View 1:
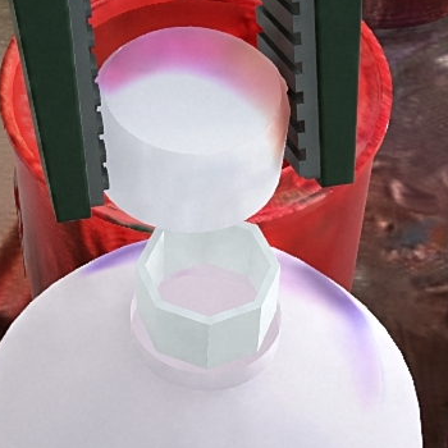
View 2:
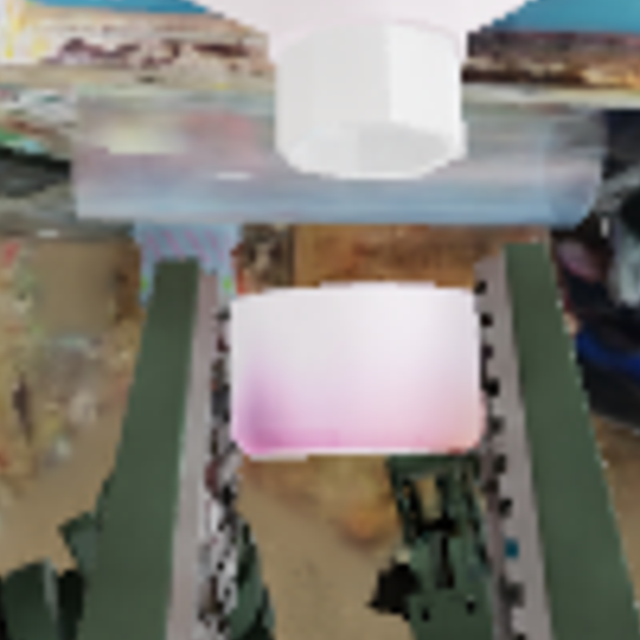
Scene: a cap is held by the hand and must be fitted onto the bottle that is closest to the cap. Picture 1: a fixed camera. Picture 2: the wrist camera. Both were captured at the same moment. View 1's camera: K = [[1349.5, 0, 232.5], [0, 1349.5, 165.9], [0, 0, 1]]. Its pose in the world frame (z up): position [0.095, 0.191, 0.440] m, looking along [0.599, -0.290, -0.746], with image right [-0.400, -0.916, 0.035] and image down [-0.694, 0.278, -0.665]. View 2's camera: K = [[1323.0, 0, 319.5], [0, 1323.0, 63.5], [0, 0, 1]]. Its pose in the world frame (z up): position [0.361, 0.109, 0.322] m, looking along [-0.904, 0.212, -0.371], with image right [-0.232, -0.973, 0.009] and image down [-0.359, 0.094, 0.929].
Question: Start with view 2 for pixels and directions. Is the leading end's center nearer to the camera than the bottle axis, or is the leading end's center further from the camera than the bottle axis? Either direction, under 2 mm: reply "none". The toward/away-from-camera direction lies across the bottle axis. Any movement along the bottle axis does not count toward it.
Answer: nearer
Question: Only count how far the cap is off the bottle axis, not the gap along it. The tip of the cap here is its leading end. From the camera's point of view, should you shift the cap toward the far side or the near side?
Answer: The far side
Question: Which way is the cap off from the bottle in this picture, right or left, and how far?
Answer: Left, 2.4 mm
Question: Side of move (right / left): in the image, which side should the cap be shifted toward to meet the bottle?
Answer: Right
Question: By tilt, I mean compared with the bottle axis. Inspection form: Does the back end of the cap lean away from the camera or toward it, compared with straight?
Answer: The back end leans 4° away from the camera.
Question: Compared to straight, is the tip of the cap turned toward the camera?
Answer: Yes
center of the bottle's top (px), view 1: [207, 265]
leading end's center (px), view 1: [187, 159]
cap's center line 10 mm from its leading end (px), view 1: [190, 116]
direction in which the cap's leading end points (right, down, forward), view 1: [-0.07, 0.61, 0.79]
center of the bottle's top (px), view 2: [371, 151]
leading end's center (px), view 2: [353, 302]
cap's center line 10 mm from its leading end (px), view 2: [356, 395]
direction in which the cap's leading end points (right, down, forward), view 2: [-0.03, -0.95, 0.31]
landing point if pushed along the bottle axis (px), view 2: [350, 138]
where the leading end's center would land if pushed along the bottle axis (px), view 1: [186, 241]
